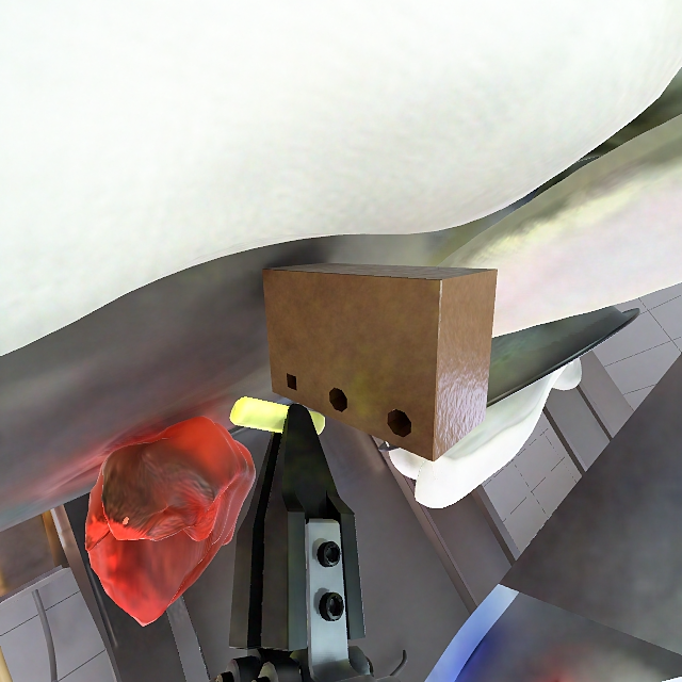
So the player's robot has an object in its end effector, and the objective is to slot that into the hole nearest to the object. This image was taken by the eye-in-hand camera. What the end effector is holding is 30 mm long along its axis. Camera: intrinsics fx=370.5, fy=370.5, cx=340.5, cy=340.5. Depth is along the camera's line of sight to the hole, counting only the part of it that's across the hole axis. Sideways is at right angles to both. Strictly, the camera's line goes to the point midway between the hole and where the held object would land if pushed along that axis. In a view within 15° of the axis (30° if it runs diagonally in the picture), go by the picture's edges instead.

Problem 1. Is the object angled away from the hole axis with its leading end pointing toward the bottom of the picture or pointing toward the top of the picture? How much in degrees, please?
31° down
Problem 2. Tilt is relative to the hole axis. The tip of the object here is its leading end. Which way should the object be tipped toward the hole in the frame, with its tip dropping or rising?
rising
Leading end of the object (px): x=320, y=425
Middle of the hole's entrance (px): x=338, y=399
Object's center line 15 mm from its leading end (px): x=280, y=417
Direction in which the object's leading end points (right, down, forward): [0.82, 0.28, 0.50]
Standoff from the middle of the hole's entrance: 1.14 cm
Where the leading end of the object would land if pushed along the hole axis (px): x=343, y=413
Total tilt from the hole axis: 31°
